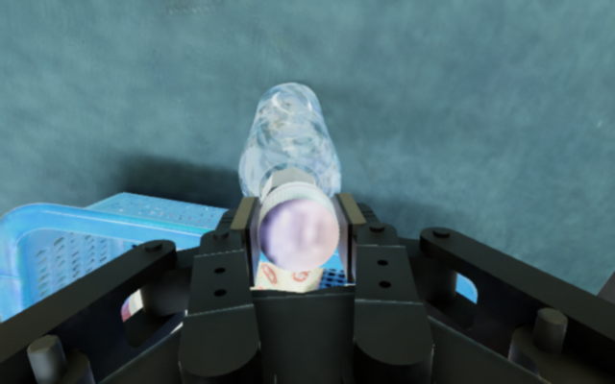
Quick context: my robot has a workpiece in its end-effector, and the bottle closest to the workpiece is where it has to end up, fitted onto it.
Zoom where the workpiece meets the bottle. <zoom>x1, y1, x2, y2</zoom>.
<zoom>240, 170, 370, 300</zoom>
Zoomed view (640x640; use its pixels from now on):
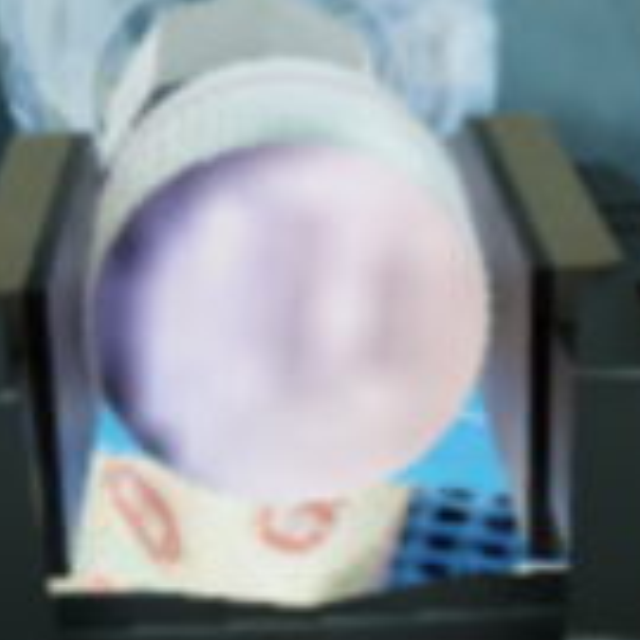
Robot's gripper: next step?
Swing the workpiece's rear end 9° away from the camera, pivoting on its leading end. Move the workpiece 2.8 mm left and 1.8 mm towards the camera. Then guide it straight on.
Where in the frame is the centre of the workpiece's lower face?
(283, 235)
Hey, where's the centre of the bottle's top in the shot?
(250, 197)
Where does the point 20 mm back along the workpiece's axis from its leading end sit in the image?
(288, 331)
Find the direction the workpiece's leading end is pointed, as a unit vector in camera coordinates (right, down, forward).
[-0.05, -0.30, 0.95]
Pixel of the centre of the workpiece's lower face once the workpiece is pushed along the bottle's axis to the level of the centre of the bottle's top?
(282, 214)
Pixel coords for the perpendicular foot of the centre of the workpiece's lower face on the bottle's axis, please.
(250, 217)
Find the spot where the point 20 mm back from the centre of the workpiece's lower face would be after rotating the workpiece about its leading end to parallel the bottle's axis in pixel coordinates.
(289, 366)
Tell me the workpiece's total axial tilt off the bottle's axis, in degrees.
9°
